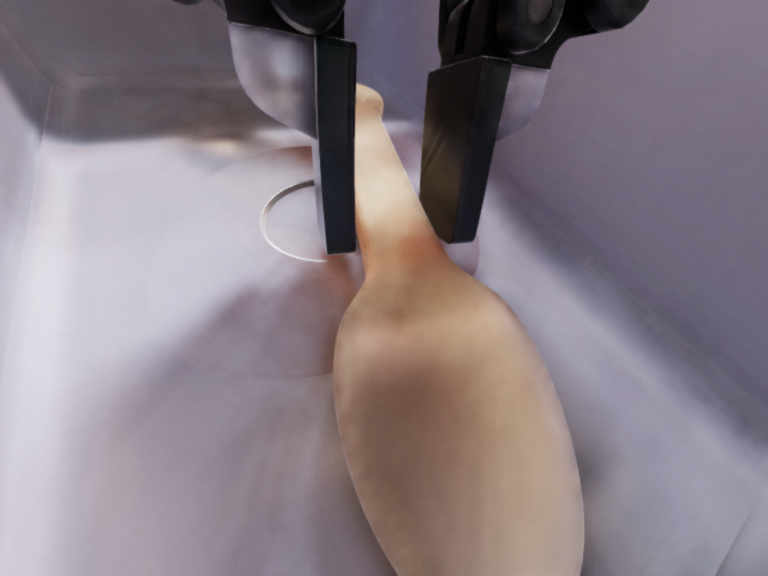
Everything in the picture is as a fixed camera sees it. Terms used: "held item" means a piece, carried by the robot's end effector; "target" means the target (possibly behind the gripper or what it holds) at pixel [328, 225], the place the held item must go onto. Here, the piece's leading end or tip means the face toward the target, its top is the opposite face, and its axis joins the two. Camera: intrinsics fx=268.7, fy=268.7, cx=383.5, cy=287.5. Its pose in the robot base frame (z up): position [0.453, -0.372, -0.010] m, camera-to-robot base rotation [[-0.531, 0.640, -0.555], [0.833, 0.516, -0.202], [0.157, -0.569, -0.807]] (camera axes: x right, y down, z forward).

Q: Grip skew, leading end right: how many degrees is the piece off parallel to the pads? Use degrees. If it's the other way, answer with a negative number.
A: 1
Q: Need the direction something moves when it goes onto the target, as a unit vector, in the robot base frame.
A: [0.00, 0.00, -1.00]
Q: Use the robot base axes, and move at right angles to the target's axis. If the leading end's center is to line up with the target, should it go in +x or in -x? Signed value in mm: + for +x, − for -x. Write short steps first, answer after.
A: Move right ≈ -18.6 mm, along [-0.51, 0.86, 0.00]
Move away from the camera ≈ -0.6 mm, along [-0.86, -0.51, 0.00]
x: -18.6 × -0.51 + -0.6 × -0.86 = 10.0 mm
Final answer: 10.0
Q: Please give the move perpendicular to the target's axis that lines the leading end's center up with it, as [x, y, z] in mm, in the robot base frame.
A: [10.1, -15.7, 0.0]
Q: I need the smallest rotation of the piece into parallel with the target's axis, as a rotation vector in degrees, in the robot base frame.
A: [0, 0, 0]
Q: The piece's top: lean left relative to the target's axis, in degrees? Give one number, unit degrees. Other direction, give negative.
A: 0
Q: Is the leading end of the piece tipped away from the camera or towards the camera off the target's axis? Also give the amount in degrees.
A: 0°
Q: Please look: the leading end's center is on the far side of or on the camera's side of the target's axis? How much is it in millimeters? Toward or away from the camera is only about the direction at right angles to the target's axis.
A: 0.6 mm to the far side
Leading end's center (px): (392, 226)
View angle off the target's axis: 48°
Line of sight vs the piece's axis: 49°
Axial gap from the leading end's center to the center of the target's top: 2.3 mm
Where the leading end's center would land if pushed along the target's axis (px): (390, 232)
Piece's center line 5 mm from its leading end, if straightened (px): (395, 213)
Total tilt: 0°
